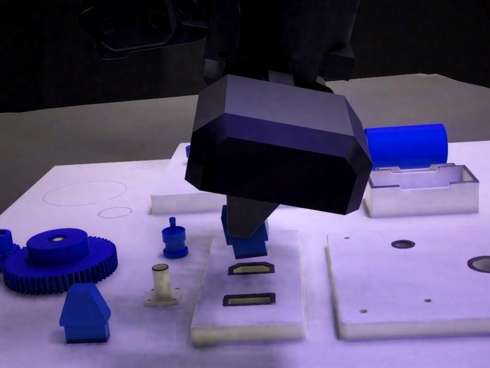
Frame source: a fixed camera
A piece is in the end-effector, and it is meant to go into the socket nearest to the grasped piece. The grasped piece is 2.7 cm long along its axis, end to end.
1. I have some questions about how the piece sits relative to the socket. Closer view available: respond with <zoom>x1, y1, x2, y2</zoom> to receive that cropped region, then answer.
<zoom>200, 210, 300, 310</zoom>
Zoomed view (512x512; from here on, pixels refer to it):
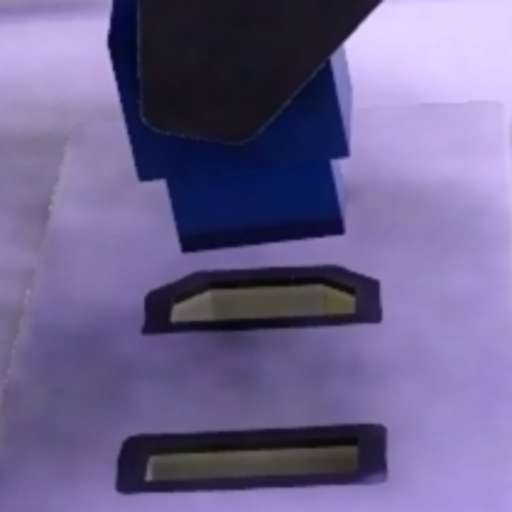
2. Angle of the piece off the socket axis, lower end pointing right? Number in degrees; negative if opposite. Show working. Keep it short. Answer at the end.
Lower end at (264,220)
10 mm back along its center line: (247,138)
If it were straight, that would be at (257,125)
The difference has a component of 11.3 px left
At about 10.18 px/mm, that's 11.3 / 10.18 = 1.1 mm
Its rear end leans asin(1.1 / 10) = 6° that way, so its lower end points right
Final answer: 6
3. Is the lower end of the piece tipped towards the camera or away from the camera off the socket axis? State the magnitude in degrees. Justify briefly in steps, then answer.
If it were straight, the piece would be seen about 68° from end-on
It's seen about 55° from end-on
Its rear end leans 68 - 55 = 13° towards the camera, so its lower end points away from the camera
Final answer: Away, 13°
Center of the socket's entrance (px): (263,298)
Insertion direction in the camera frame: [0.07, 0.96, 0.28]
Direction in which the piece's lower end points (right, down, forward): [0.18, 0.85, 0.49]
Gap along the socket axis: 8.3 mm
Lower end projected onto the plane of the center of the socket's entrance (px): (270,297)
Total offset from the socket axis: 0.7 mm
